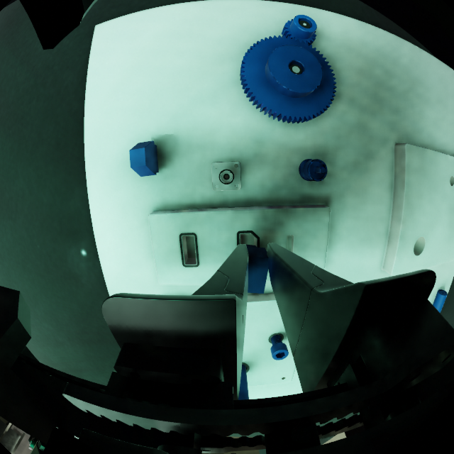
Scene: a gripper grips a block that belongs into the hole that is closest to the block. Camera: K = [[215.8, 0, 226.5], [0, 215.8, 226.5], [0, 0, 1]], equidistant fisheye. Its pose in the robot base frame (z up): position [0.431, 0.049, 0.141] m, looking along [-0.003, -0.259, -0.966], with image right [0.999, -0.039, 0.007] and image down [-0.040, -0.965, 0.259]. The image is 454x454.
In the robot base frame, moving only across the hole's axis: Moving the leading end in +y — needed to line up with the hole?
Yes
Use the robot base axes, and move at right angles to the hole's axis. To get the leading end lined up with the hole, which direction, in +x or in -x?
-x
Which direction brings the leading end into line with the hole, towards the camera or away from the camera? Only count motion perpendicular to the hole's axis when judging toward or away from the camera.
Towards
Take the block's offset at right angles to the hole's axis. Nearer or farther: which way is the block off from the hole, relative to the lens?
Farther
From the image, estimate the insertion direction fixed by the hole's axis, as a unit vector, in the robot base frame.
[0.00, 0.00, -1.00]
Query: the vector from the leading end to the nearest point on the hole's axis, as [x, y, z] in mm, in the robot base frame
[-1.2, 6.1, 0.0]
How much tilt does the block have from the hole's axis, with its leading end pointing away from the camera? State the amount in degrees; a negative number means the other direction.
2
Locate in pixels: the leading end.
(250, 257)
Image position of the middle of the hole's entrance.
(248, 248)
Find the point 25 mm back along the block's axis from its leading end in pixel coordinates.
(255, 274)
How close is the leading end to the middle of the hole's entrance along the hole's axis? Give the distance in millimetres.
1 mm
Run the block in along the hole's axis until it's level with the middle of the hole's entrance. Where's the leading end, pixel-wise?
(250, 256)
